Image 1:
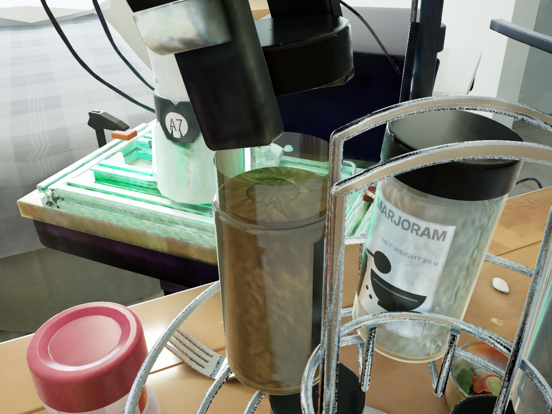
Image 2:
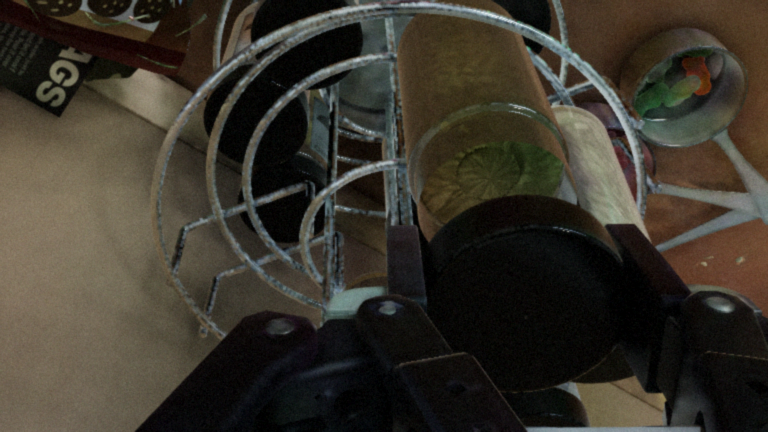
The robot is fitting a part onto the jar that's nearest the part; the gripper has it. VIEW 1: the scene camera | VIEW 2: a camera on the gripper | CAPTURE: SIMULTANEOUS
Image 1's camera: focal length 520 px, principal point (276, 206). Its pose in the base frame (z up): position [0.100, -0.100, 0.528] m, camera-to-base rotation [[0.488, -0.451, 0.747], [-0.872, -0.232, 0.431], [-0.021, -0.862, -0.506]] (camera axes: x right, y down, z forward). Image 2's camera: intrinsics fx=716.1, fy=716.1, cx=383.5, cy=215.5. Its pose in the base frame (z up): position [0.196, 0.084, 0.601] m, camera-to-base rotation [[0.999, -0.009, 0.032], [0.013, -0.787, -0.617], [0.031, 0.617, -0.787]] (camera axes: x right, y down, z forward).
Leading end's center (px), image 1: (275, 74)
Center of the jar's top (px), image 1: (277, 191)
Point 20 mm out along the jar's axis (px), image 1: (275, 134)
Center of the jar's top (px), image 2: (489, 178)
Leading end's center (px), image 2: (516, 281)
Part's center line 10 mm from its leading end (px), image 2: (523, 309)
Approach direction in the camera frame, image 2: [-0.03, -0.62, 0.79]
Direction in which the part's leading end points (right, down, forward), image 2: [0.00, -0.53, 0.85]
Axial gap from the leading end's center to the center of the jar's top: 39.1 mm
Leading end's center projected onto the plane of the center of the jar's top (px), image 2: (490, 179)
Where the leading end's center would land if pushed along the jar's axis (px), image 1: (278, 191)

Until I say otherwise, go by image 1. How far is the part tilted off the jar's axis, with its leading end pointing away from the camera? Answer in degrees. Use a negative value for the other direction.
-1.7

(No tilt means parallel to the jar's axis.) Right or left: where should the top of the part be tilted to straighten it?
right

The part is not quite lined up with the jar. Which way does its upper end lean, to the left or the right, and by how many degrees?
To the left, 6.3°

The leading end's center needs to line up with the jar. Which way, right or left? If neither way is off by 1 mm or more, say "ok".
ok
